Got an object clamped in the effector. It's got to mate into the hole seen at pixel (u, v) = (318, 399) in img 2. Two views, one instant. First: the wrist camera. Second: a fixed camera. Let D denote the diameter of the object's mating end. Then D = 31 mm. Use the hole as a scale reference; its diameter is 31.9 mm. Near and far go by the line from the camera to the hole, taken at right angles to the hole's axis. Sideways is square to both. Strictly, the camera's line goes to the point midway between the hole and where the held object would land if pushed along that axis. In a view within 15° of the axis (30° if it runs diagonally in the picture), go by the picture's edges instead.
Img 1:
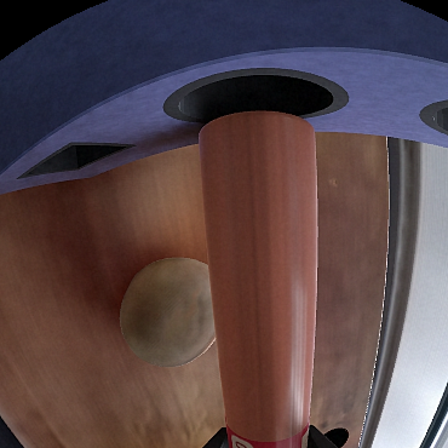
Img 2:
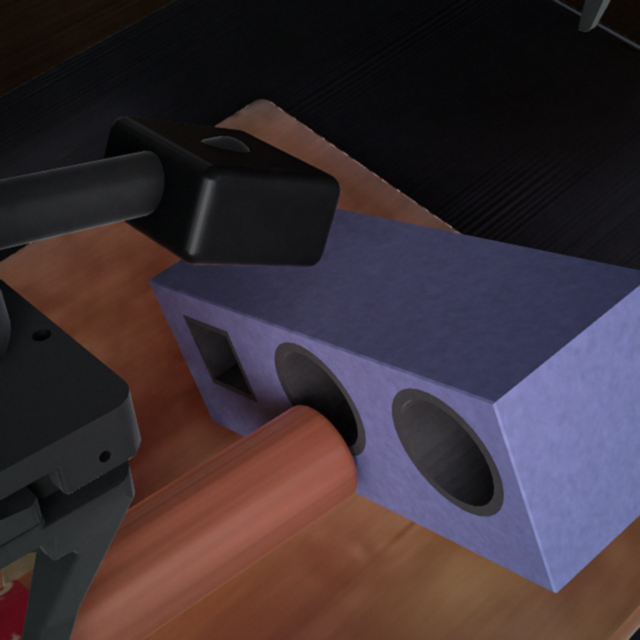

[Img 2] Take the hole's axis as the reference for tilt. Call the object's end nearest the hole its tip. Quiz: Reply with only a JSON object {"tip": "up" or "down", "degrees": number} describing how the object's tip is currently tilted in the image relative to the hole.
{"tip": "down", "degrees": 4}

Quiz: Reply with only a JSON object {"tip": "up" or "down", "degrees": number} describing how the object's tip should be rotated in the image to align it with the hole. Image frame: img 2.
{"tip": "up", "degrees": 4}

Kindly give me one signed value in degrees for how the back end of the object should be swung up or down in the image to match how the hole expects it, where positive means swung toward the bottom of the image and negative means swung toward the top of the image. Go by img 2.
+4°

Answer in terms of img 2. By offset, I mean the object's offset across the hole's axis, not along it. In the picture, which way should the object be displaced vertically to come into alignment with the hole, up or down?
Up

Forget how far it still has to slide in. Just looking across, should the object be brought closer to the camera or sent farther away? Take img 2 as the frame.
closer

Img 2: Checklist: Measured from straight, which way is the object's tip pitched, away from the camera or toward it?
The tip is pitched 3° away from the camera.

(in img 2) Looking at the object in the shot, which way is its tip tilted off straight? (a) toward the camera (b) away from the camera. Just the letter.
b

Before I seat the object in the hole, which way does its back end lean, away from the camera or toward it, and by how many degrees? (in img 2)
Toward the camera, by 3 degrees.
